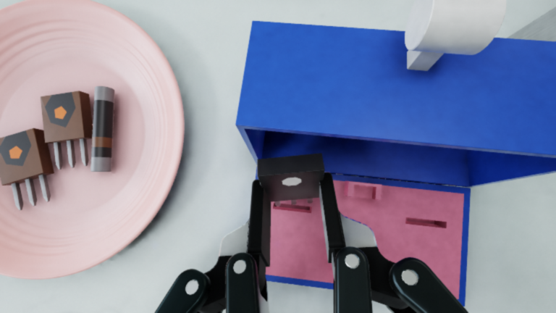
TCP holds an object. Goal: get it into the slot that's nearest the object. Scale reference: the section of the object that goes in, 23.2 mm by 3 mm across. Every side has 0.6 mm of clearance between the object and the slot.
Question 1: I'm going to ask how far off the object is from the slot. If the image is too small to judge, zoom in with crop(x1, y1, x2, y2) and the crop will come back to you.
crop(190, 130, 370, 310)
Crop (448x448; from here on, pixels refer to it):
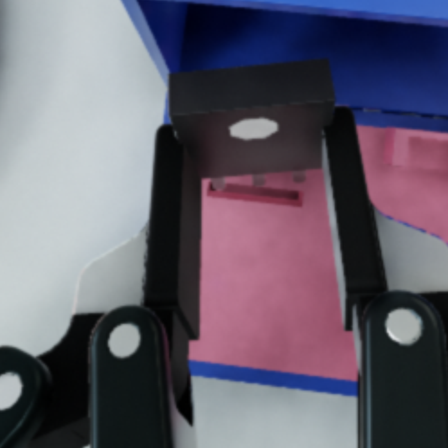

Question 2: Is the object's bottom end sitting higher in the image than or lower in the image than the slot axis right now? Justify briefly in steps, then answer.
Leading end at (259, 185), slot at (254, 194)
Gap along the axis ≈ 1.9 mm
Pushed straight in, it lands at (259, 184)
Its miss has a component of 9.8 px up in the image
Scale that way ≈ 3.9 px/mm
Offset = 9.8 / 3.9 = 2.5 mm
Answer: Higher

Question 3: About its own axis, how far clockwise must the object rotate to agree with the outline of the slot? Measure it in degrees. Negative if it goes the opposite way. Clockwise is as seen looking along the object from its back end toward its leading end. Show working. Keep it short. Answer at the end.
Across its leading end, its midline runs from (217, 188) to (301, 181)
Matched to the slot, that would run from (217, 180) to (301, 189)
So it's rolled about 11° counterclockwise
Answer: 11

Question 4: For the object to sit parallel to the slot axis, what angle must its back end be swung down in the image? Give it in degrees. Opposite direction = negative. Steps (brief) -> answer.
Leading end at (259, 185)
50 mm back along its center line: (250, 96)
If it were straight, that would be at (263, 217)
The difference has a component of 119.5 px up in the image
At about 5.55 px/mm, that's 119.5 / 5.55 = 21.5 mm
Its back end leans asin(21.5 / 50) = 25° that way, so its leading end points down in the image
Answer: 25

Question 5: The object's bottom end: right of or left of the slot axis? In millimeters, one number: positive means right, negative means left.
1.2

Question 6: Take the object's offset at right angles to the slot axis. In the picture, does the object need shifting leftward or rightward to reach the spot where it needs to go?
It needs shifting leftward.

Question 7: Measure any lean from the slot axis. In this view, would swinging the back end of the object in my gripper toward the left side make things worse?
Yes
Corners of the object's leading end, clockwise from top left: (217, 185), (301, 177), (302, 184), (217, 192)
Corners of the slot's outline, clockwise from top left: (208, 180), (303, 191), (302, 207), (206, 196)
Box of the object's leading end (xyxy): [217, 177, 302, 192]
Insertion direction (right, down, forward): [0.05, 0.08, 1.00]
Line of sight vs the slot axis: 7 degrees
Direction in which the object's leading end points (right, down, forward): [0.09, 0.50, 0.86]
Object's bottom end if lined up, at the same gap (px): (254, 194)
